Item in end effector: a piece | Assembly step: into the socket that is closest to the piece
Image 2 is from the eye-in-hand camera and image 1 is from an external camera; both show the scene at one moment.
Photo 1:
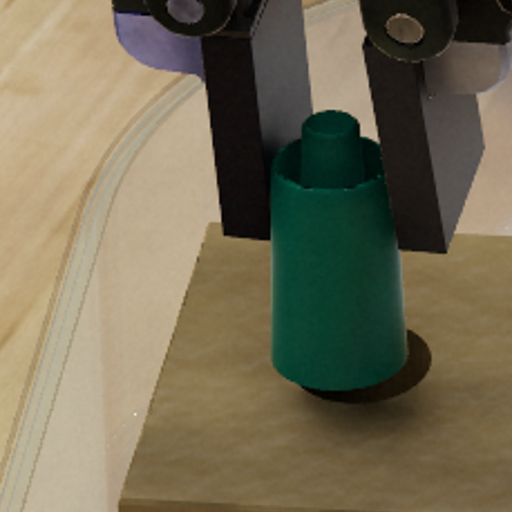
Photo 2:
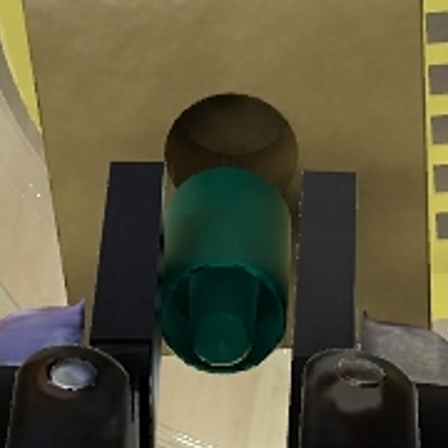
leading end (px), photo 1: (339, 355)
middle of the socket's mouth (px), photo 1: (360, 361)
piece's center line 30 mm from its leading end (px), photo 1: (332, 162)
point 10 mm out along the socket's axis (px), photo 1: (356, 302)
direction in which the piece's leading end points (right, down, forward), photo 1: [0.03, 0.85, 0.52]
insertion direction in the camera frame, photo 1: [0.05, 0.81, 0.58]
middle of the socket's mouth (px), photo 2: (231, 155)
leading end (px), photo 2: (226, 227)
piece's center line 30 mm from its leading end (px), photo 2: (222, 318)
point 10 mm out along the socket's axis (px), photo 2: (229, 185)
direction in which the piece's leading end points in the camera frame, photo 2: [0.04, -0.39, 0.92]
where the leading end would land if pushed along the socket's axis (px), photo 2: (227, 206)
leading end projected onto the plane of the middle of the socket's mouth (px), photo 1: (342, 396)

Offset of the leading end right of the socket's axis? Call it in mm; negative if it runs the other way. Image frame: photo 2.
-0.1

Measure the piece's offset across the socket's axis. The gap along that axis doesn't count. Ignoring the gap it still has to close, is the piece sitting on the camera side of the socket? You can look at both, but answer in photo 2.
No

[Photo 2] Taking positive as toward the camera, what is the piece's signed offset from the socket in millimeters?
-8.4 mm

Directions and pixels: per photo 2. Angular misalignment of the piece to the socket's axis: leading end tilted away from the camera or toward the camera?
away
